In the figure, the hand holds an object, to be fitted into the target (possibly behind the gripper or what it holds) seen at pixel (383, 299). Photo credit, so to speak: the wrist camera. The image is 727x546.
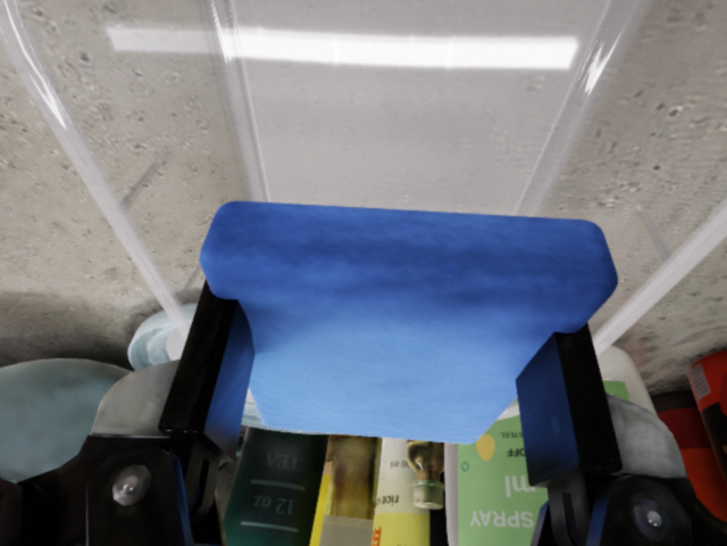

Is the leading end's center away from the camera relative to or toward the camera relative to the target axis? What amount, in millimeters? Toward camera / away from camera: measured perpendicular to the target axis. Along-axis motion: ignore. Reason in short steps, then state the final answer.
Leading end at (382, 324), target at (383, 299)
Gap along the axis ≈ 3.8 mm
Pushed straight in, it lands at (383, 311)
Its miss has a component of 12.6 px away from the camera
Scale that way ≈ 2.05 px/mm
Offset = 12.6 / 2.05 = 6.1 mm
Final answer: 6.1 mm away
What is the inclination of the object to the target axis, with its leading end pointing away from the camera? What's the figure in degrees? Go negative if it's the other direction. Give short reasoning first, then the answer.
Leading end at (382, 324)
10 mm back along its center line: (380, 359)
If it were straight, that would be at (380, 359)
The difference has a component of 0.2 px toward the camera
At about 1.76 px/mm, that's 0.2 / 1.76 = 0.1 mm
Its rear end leans asin(0.1 / 10) = 1° that way, so its leading end points away from the camera
Final answer: 1
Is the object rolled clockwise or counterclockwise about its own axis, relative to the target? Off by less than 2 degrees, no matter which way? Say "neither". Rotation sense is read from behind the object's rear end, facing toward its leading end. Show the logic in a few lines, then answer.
Across its leading end, its midline runs from (254, 311) to (511, 337)
Matched to the target, that would run from (254, 312) to (512, 336)
So it's rolled about 1° clockwise
Final answer: neither
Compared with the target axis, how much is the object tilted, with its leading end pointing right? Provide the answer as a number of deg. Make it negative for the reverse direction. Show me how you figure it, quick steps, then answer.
Leading end at (382, 324)
10 mm back along its center line: (380, 359)
If it were straight, that would be at (380, 359)
The difference has a component of 0.6 px right
At about 4.02 px/mm, that's 0.6 / 4.02 = 0.1 mm
Its rear end leans asin(0.1 / 10) = 1° that way, so its leading end points left
Final answer: -1
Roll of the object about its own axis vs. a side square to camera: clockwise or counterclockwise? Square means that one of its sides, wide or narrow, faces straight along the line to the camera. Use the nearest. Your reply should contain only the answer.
clockwise
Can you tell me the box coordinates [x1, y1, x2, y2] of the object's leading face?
[218, 177, 595, 400]
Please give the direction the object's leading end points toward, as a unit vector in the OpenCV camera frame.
[0.08, -0.79, 0.61]
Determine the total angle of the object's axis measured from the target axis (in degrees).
1
